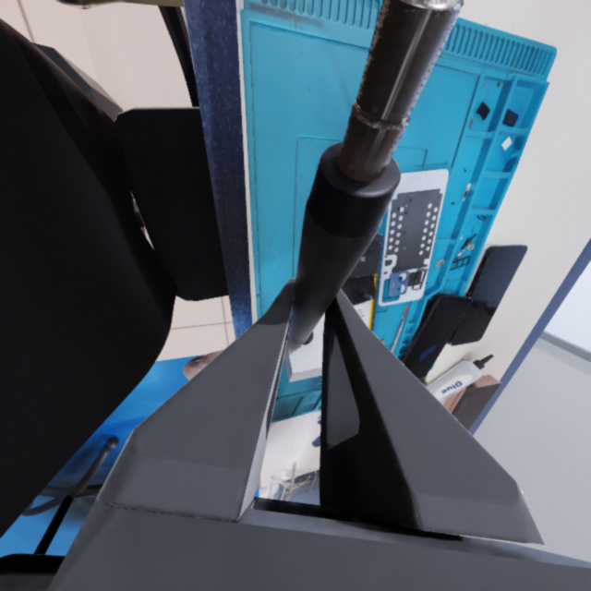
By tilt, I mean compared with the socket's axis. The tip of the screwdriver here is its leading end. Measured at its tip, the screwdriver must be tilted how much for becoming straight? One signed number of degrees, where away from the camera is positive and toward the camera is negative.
-8°

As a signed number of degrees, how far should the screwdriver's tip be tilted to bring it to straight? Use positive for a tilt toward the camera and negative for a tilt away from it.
+8°

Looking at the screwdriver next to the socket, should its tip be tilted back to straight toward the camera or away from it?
Its tip should be tilted back toward the camera.

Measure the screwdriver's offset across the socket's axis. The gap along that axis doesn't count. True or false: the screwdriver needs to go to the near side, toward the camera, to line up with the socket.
False

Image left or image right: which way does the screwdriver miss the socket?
Image left
